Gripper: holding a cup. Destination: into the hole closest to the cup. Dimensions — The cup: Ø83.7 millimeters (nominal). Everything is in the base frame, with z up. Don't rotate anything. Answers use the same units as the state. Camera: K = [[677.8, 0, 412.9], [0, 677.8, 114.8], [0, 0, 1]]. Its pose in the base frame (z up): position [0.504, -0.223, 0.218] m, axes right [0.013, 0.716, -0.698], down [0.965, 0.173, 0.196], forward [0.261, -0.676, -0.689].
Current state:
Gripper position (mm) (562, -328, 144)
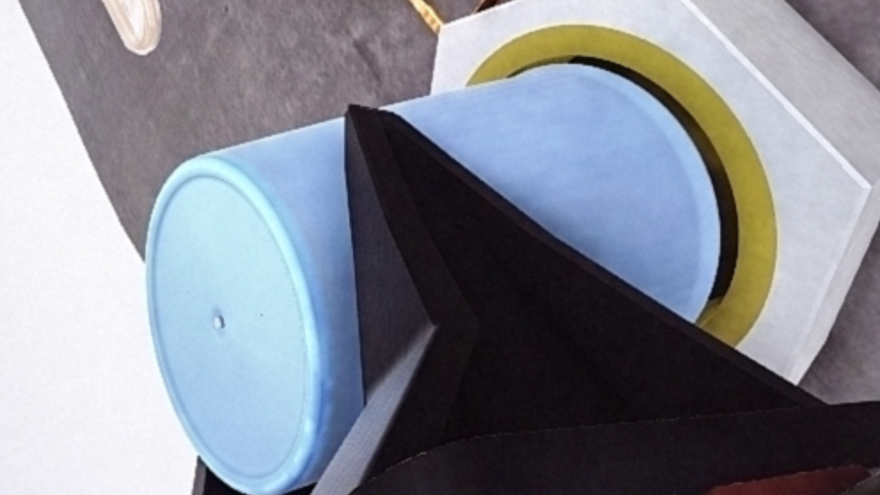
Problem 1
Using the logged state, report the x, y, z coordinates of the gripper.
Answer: (562, -328, 144)

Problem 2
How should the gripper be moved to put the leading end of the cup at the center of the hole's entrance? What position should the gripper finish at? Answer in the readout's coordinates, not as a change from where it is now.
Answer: (562, -329, 136)
